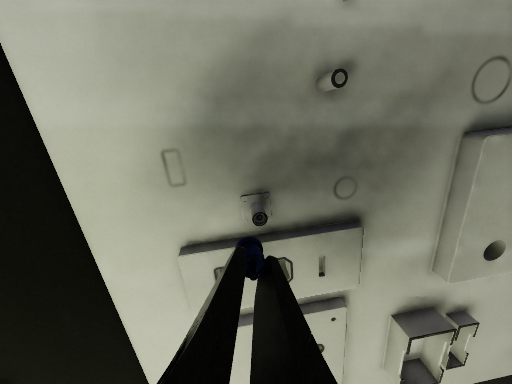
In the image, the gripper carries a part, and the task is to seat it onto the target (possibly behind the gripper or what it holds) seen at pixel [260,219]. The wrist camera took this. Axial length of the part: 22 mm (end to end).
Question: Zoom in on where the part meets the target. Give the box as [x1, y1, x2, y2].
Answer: [190, 180, 300, 290]
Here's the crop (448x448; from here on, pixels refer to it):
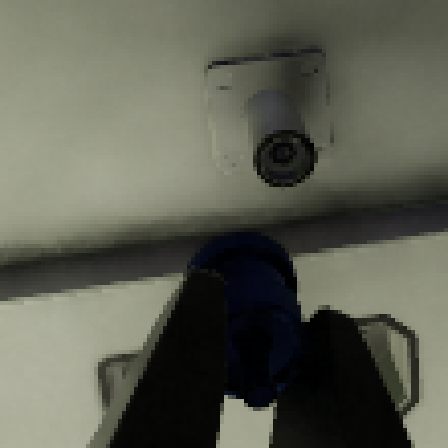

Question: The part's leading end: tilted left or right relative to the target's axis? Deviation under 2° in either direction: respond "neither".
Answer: neither

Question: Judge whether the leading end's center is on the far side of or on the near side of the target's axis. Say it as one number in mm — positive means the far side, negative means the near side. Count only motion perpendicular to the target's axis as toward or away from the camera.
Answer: 12

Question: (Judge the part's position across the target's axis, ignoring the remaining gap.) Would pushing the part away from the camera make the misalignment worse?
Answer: Yes

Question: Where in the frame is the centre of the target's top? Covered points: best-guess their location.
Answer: (285, 160)

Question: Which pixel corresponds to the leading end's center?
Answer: (239, 278)

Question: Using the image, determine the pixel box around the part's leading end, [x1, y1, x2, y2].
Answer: [183, 229, 294, 326]

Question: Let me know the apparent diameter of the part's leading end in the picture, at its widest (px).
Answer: 112

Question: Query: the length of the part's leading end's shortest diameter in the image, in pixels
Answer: 95

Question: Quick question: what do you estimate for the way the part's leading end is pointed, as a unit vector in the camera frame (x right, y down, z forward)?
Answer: [-0.13, -0.33, 0.94]

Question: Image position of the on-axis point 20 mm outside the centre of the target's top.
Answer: (310, 242)

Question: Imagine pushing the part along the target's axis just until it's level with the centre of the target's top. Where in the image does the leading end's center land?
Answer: (235, 250)
